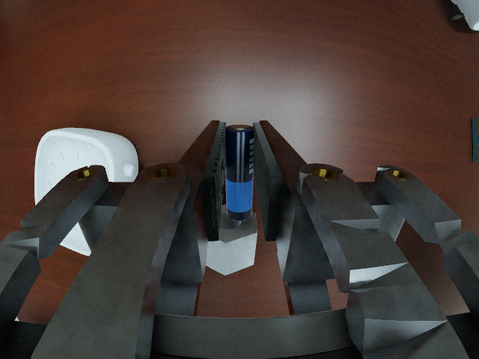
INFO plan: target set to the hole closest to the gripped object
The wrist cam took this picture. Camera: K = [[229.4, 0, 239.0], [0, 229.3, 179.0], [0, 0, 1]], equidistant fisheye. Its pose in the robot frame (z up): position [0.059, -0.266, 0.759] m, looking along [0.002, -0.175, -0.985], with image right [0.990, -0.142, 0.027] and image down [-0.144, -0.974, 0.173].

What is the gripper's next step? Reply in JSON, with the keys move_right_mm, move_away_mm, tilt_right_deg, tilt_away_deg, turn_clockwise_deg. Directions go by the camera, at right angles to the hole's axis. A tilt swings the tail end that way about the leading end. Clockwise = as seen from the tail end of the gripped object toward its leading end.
{"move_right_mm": -6.4, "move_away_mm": -0.1, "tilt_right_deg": 2, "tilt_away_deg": -1, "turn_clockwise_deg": 0}
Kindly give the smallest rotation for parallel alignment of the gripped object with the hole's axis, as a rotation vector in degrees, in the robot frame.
[1, 0, -2]
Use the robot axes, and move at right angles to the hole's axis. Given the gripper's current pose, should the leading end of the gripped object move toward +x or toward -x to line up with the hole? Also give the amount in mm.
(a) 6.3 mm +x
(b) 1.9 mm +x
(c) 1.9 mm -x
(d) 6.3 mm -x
d
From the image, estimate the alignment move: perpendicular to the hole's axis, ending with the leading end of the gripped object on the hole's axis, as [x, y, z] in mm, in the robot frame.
[-6.3, 1.2, 0.0]
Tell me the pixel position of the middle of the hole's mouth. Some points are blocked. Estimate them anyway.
(227, 220)
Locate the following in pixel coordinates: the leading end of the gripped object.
(239, 216)
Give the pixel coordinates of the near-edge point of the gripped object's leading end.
(239, 223)
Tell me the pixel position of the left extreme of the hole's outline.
(214, 220)
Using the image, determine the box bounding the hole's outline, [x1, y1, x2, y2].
[213, 213, 240, 229]
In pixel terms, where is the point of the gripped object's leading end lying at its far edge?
(239, 210)
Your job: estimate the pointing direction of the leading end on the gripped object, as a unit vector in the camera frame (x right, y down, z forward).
[-0.01, 0.90, 0.43]
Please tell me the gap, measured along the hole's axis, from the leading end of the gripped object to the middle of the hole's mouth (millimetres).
3.4
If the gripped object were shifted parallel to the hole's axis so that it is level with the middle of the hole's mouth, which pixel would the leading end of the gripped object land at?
(238, 221)
